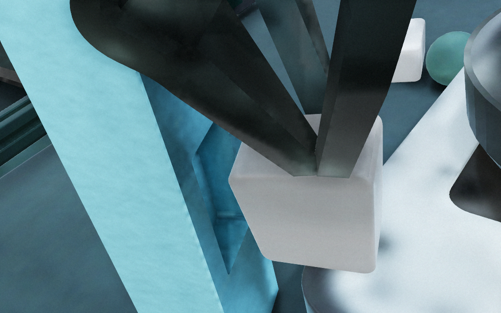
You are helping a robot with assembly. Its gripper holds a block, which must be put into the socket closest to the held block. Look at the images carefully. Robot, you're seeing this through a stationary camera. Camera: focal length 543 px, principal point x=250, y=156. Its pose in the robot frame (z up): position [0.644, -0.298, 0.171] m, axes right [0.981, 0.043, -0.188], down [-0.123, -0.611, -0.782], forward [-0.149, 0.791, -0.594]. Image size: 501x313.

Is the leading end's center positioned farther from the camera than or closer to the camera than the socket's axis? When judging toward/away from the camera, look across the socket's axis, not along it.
Farther
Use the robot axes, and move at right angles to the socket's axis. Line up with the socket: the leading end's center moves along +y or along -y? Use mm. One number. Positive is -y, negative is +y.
2
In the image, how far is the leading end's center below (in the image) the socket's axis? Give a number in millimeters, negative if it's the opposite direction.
-1
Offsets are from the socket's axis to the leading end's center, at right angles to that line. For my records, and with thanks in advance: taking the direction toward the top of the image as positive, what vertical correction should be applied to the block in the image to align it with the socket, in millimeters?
-1 mm
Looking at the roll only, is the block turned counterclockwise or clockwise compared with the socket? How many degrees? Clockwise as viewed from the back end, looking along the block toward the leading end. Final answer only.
10 deg counterclockwise
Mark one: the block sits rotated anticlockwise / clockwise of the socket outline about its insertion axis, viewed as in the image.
anticlockwise
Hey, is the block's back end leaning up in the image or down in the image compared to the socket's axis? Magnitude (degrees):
0 deg
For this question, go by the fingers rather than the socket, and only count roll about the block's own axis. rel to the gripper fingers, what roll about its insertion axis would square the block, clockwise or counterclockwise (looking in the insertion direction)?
clockwise
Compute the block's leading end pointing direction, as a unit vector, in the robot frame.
[-0.96, 0.26, -0.03]
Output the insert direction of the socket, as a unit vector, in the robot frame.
[-0.97, 0.24, 0.00]
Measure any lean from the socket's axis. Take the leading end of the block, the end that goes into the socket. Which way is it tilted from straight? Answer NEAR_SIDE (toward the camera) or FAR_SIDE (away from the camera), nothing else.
FAR_SIDE
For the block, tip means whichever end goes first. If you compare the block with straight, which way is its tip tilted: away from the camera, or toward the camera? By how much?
Away from the camera, 2 degrees
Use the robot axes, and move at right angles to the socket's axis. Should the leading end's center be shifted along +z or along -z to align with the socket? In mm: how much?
1 mm +z
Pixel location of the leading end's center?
x=255, y=191
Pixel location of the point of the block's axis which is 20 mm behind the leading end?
x=322, y=194
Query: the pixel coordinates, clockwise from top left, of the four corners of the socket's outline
x=221, y=107, x=251, y=219, x=228, y=276, x=190, y=160
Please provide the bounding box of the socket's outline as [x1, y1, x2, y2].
[190, 107, 251, 276]
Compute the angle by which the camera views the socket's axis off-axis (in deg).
68
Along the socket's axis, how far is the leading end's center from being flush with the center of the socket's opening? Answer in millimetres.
8 mm
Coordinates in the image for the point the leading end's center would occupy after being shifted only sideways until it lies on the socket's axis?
x=252, y=195
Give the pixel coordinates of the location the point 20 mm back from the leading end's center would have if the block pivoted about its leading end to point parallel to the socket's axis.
x=322, y=195
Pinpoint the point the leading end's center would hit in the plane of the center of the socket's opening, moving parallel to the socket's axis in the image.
x=228, y=190
